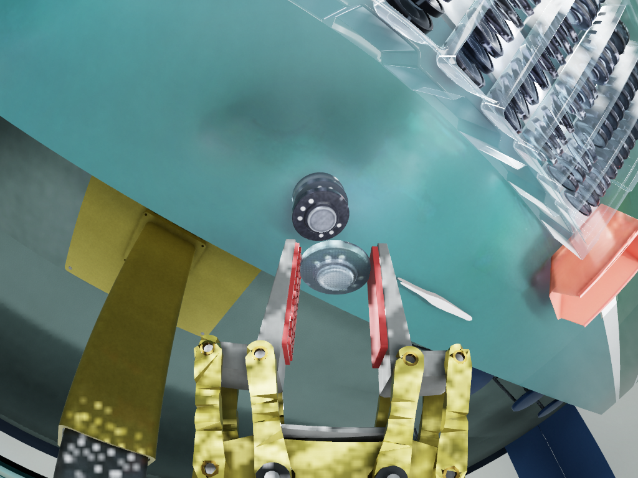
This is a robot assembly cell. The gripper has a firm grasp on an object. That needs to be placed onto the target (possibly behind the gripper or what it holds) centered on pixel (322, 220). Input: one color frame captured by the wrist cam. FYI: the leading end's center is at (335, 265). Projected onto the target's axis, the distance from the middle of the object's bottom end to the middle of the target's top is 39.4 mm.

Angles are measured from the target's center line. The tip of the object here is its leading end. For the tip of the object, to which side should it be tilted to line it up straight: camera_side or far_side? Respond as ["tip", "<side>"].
["tip", "far_side"]
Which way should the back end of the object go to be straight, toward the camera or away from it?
Toward the camera, by 6°.
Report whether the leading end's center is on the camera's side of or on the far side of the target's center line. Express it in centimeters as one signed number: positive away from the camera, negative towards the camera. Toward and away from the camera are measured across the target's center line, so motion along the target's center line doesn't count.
+0.4
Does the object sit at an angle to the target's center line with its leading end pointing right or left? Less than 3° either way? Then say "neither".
Right
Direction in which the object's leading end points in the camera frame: [0.06, -0.67, 0.74]
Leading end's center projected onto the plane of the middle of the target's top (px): (322, 226)
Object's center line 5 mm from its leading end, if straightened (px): (337, 271)
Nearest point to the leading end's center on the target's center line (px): (335, 259)
